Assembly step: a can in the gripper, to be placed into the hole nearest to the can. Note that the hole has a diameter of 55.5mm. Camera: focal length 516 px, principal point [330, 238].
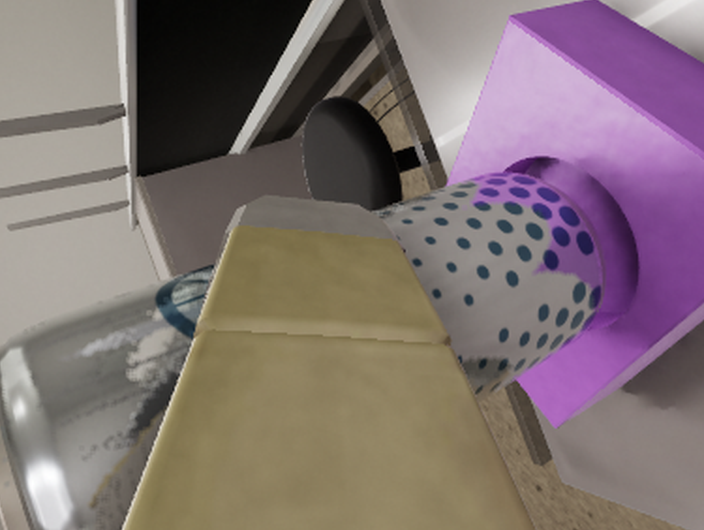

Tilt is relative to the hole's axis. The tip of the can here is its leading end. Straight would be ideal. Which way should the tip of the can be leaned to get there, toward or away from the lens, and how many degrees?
Toward the lens, 6°
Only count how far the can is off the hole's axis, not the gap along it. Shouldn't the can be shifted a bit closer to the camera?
No
